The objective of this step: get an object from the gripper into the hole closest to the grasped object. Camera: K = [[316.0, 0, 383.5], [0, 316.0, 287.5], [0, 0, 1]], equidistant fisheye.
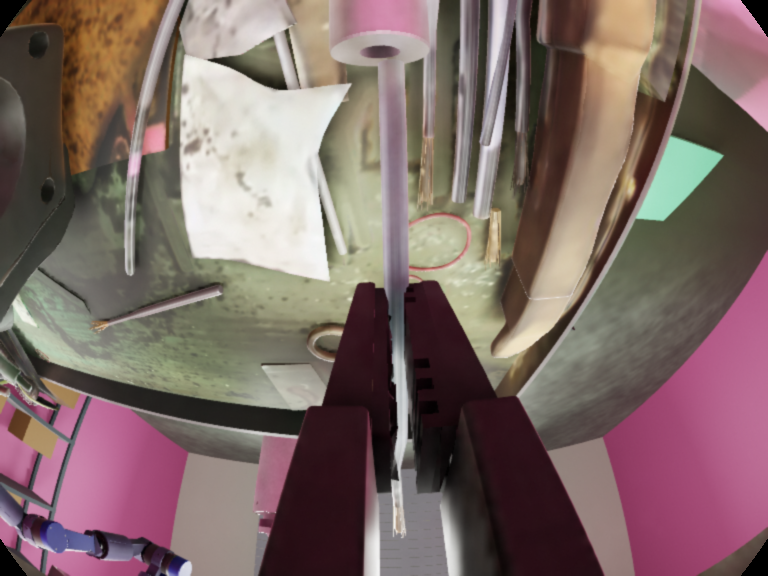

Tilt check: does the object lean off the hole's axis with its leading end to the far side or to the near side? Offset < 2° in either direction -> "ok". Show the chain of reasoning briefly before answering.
Leading end at x=391, y=63
50 mm back along its center line: x=398, y=314
If it were straight, that would be at x=397, y=311
The difference has a component of 2.2 px to the near side
At about 2.13 px/mm, that's 2.2 / 2.13 = 1.0 mm
Its tail end leans asin(1.0 / 50) = 1° that way, so its leading end points to the far side
Answer: ok
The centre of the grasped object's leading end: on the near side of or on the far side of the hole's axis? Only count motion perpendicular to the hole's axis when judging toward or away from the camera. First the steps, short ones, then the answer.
Leading end at x=391, y=63, hole at x=379, y=52
Gap along the axis ≈ 1.9 mm
Pushed straight in, it lands at x=390, y=54
Its miss has a component of 2.8 px to the far side
Scale that way ≈ 1.75 px/mm
Offset = 2.8 / 1.75 = 1.6 mm
Answer: Far side
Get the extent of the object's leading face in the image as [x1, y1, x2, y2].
[378, 59, 404, 67]
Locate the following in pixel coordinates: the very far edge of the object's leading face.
x=390, y=67
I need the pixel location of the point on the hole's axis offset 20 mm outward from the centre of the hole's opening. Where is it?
x=383, y=155
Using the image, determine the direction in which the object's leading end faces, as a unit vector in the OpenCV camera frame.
[-0.03, -0.93, -0.36]
